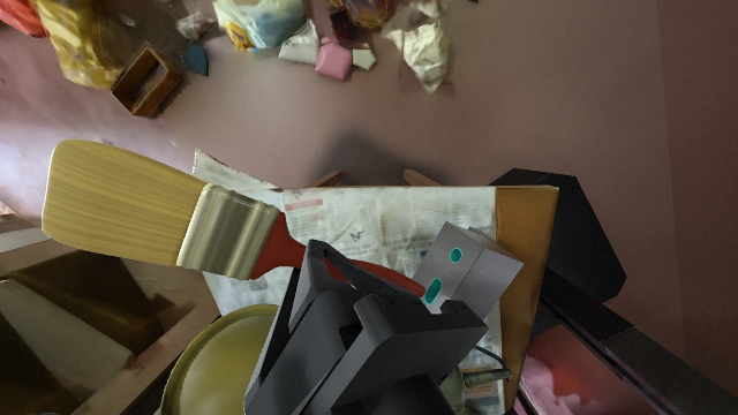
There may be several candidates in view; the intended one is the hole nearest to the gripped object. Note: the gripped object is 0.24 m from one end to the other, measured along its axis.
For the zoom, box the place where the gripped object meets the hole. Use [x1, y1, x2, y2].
[380, 240, 500, 360]
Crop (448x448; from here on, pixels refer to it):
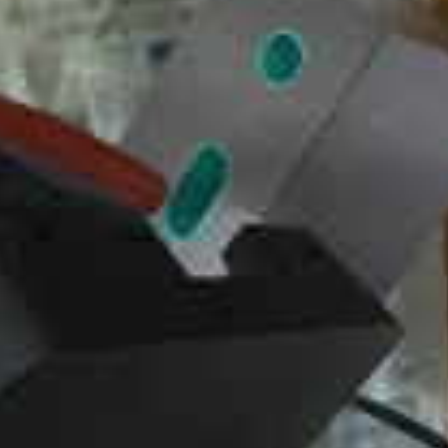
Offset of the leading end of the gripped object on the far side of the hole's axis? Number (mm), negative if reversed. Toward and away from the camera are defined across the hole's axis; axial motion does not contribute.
2
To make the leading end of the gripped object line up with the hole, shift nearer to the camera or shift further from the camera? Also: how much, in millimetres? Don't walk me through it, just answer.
Nearer, 2 mm
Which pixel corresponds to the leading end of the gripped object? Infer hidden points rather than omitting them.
(163, 198)
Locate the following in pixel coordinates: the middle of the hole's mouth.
(195, 192)
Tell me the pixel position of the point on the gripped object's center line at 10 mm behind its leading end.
(131, 189)
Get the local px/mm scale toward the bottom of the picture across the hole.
4.3
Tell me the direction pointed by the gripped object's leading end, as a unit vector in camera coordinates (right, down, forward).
[0.85, 0.37, 0.38]
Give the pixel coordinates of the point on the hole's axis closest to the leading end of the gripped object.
(170, 186)
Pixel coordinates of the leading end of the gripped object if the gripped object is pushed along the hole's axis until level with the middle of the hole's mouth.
(188, 204)
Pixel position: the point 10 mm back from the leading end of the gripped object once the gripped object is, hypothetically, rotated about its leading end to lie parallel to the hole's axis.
(131, 191)
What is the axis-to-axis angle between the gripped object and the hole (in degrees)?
3°
